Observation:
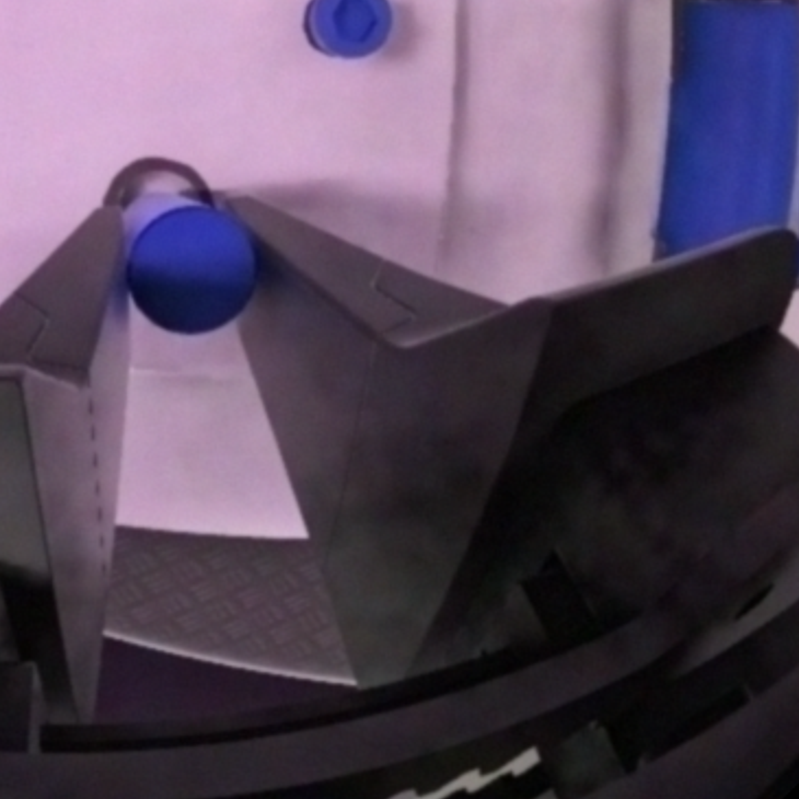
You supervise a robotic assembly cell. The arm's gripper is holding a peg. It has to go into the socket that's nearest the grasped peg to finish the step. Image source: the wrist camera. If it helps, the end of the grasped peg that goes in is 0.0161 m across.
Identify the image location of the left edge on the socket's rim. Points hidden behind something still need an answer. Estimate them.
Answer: (114, 213)
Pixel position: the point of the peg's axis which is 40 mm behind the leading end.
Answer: (183, 261)
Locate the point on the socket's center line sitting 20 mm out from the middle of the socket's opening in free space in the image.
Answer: (146, 240)
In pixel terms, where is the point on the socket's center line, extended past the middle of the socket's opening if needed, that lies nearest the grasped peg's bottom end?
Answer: (157, 217)
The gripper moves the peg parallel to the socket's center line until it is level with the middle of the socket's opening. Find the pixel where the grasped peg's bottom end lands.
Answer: (161, 230)
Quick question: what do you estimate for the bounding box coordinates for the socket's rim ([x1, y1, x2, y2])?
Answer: [114, 170, 203, 256]
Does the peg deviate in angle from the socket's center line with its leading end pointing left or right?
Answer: left
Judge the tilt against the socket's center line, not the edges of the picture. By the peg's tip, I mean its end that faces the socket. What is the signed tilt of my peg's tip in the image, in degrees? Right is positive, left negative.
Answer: -10°
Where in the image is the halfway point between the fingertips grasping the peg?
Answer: (163, 235)
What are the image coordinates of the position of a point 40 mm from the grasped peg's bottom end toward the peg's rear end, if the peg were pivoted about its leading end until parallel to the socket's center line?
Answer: (131, 304)
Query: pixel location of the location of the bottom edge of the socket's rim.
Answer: (157, 257)
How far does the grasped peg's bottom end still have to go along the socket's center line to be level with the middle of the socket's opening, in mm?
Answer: Unclear from nearly end-on: roughly 0 to 14 mm. A look from the side would help.
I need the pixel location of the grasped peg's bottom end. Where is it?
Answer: (159, 233)
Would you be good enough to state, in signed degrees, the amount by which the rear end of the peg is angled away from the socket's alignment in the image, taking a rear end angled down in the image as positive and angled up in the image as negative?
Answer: -9°
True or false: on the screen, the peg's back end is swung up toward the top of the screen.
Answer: True
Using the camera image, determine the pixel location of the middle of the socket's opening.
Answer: (158, 214)
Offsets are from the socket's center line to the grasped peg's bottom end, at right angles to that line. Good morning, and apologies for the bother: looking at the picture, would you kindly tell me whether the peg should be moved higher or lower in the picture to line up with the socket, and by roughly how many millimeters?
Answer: Higher, by 3 mm
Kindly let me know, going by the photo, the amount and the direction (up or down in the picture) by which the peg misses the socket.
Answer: Down, 3 mm
